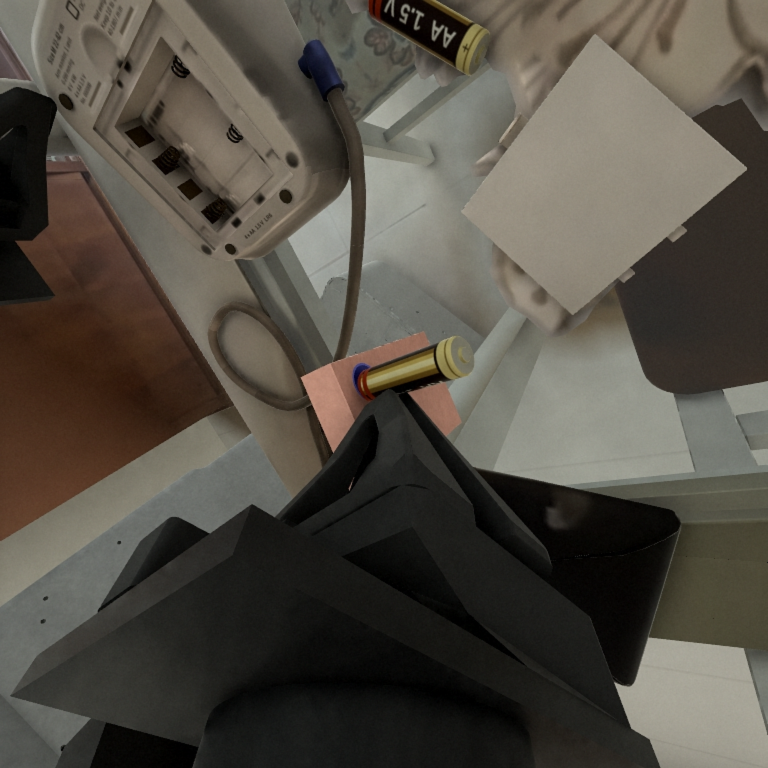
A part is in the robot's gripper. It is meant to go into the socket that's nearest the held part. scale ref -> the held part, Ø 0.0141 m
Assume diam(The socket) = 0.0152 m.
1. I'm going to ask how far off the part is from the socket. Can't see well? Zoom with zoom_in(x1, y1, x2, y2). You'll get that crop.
zoom_in(320, 290, 490, 460)
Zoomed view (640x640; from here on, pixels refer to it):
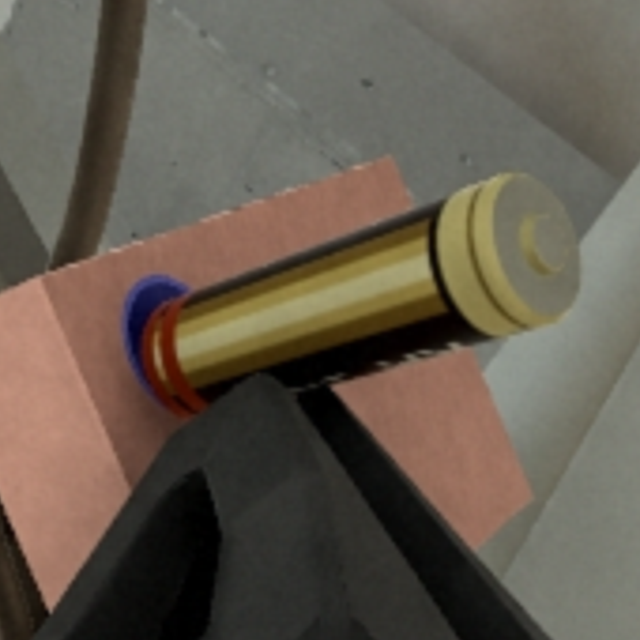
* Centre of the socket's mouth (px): (175, 344)
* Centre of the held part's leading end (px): (185, 361)
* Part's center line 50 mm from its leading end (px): (549, 242)
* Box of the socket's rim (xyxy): [128, 282, 219, 407]
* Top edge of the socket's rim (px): (151, 283)
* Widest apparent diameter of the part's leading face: 125 px
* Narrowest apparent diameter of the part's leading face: 92 px
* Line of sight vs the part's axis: 43°
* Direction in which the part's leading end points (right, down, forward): [-0.67, 0.22, 0.71]
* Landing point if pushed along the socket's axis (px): (165, 369)

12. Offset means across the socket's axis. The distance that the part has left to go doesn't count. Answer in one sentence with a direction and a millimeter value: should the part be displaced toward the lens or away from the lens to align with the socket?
It should be displaced 3.2 mm away from the lens.

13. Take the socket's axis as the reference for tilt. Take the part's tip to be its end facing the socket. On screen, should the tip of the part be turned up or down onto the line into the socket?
down

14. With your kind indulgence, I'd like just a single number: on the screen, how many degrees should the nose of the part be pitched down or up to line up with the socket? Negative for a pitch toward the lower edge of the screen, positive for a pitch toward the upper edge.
-2°

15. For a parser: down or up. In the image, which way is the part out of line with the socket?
down

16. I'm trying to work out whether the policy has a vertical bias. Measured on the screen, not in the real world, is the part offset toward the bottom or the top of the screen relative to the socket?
Bottom

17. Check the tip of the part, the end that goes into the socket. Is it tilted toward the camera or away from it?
Away from it
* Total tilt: 8°
